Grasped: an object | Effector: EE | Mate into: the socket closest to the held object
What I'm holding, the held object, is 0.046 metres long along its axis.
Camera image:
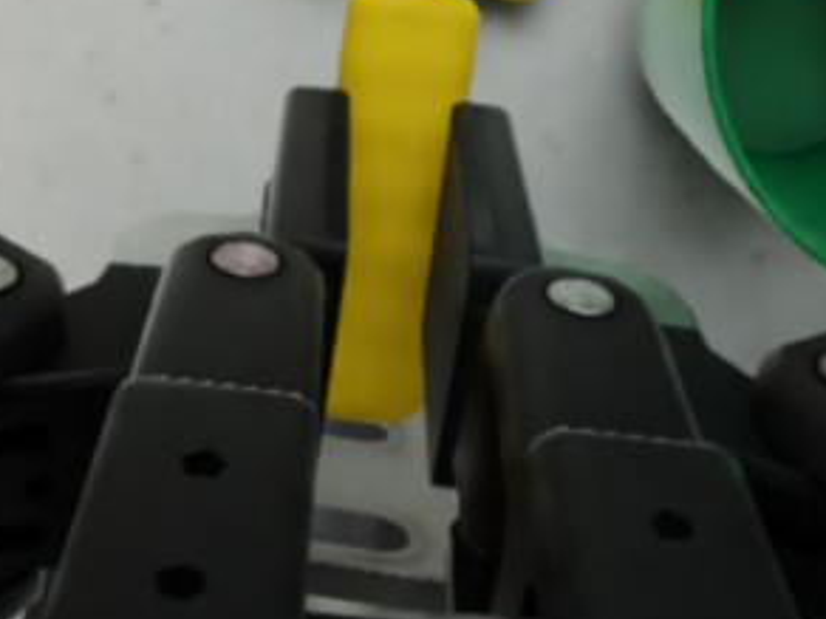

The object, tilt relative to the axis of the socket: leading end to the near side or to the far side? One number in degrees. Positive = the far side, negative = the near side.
4

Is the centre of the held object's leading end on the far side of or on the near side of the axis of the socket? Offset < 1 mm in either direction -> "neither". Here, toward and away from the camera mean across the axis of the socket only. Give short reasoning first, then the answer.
Leading end at (358, 416), socket at (337, 526)
Gap along the axis ≈ 13.0 mm
Pushed straight in, it lands at (336, 538)
Its miss has a component of 12.1 px to the near side
Scale that way ≈ 3.19 px/mm
Offset = 12.1 / 3.19 = 3.8 mm
Answer: Near side

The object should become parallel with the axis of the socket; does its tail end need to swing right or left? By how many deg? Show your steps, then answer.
Leading end at (358, 416)
30 mm back along its center line: (397, 132)
If it were straight, that would be at (407, 132)
The difference has a component of 10.0 px left
At about 9.7 px/mm, that's 10.0 / 9.7 = 1.0 mm
Its tail end leans asin(1.0 / 30) = 2° that way, so its leading end points right
Answer: Right, 2°
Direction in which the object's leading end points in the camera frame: [-0.13, 0.99, 0.07]
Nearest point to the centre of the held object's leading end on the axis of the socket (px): (358, 407)
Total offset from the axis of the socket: 3.8 mm
